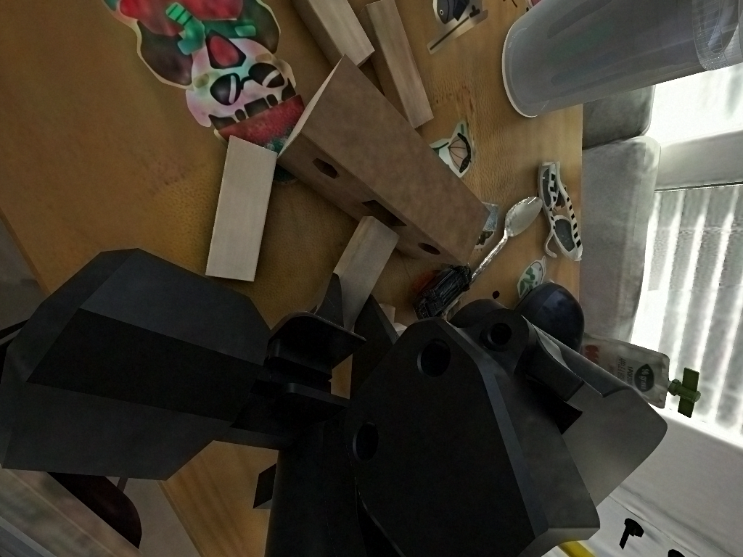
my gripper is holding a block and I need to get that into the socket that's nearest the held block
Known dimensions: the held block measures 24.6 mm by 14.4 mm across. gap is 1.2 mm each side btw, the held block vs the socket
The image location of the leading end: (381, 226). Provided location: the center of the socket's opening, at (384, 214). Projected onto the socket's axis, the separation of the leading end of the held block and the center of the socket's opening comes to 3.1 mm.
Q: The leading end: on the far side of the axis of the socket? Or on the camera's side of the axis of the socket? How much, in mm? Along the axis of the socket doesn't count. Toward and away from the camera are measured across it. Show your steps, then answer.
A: Leading end at (381, 226), socket at (384, 214)
Gap along the axis ≈ 3.1 mm
Pushed straight in, it lands at (383, 222)
Its miss has a component of 7.2 px away from the camera
Scale that way ≈ 0.52 px/mm
Offset = 7.2 / 0.52 = 13.8 mm
Final answer: 13.8 mm to the far side

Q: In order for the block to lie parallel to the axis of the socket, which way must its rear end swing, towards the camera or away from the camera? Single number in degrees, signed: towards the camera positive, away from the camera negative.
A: +3

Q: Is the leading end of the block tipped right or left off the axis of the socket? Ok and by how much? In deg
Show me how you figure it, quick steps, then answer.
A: Leading end at (381, 226)
50 mm back along its center line: (345, 294)
If it were straight, that would be at (346, 294)
The difference has a component of 1.2 px left
At about 1.57 px/mm, that's 1.2 / 1.57 = 0.8 mm
Its rear end leans asin(0.8 / 50) = 1° that way, so its leading end points right
Final answer: 1 degree right

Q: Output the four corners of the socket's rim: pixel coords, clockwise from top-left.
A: (360, 202), (374, 199), (407, 225), (392, 226)

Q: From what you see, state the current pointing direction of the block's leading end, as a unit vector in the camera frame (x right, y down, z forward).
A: [0.47, -0.88, 0.05]

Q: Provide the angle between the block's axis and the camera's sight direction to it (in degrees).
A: 76

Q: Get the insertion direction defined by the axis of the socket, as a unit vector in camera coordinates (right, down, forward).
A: [0.45, -0.89, 0.11]
